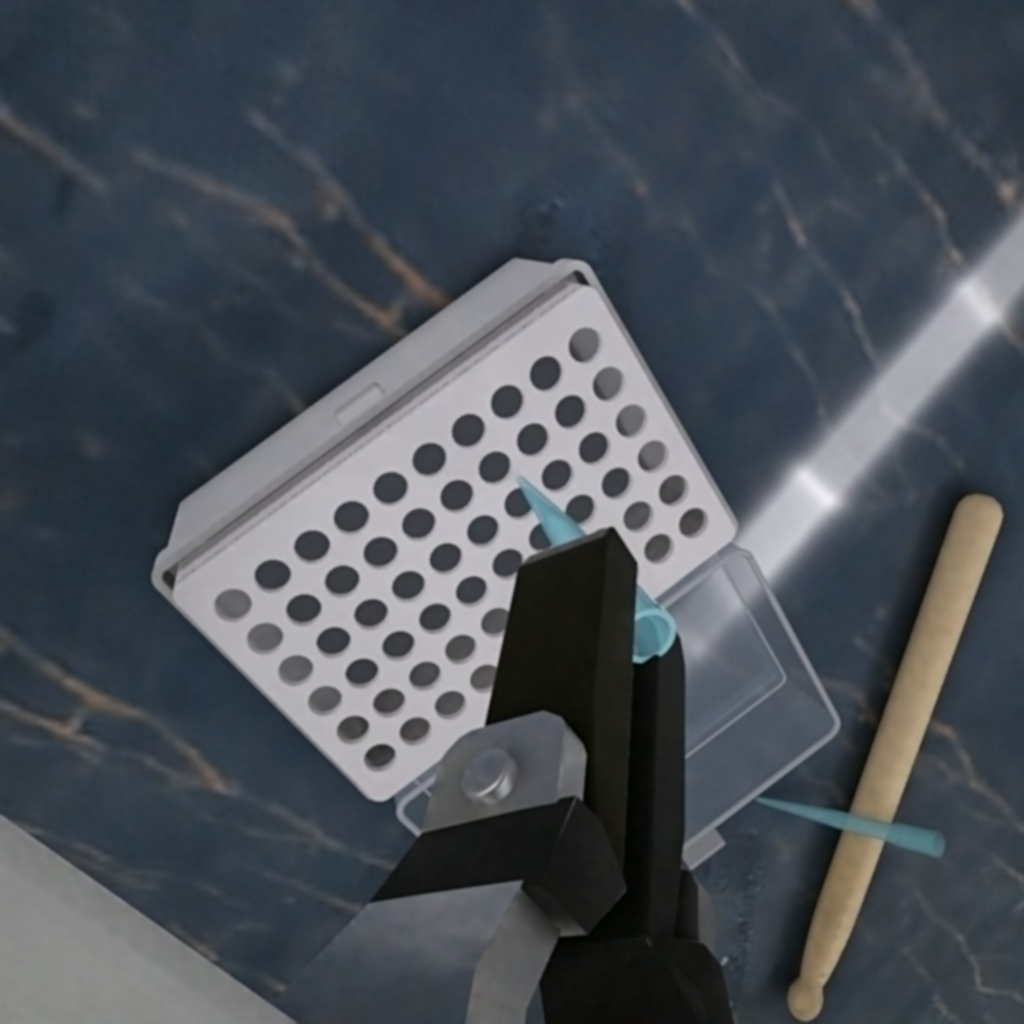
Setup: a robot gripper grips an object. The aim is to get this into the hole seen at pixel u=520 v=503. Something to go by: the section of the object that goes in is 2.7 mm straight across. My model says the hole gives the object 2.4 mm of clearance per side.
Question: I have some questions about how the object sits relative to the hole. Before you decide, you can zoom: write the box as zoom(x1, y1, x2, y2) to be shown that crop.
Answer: zoom(420, 390, 590, 560)
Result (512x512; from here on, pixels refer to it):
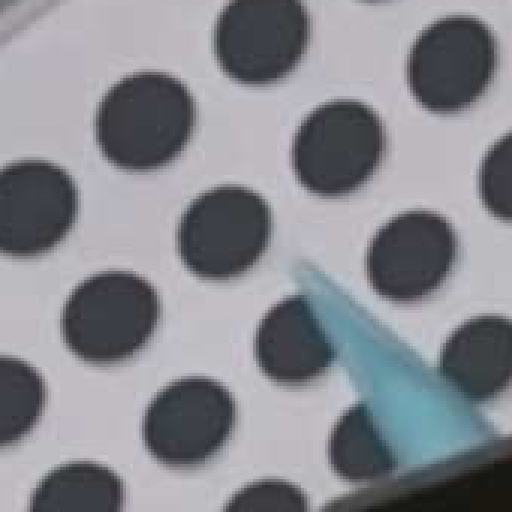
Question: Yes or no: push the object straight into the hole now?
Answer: No. Tilt the object's rear end 3.7° toward the top of the picture, pivoting on its leading end. Shift the object 6.5 mm toward the bottom of the picture. Then slide it straight in.
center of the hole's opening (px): (304, 342)
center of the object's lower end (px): (299, 266)
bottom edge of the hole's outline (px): (303, 391)
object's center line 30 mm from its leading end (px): (433, 428)
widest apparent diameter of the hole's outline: 103 px
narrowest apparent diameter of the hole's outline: 93 px
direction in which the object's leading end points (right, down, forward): [-0.28, -0.38, 0.88]
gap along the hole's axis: 1.5 mm
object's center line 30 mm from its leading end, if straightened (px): (430, 400)
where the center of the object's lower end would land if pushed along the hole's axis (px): (294, 261)
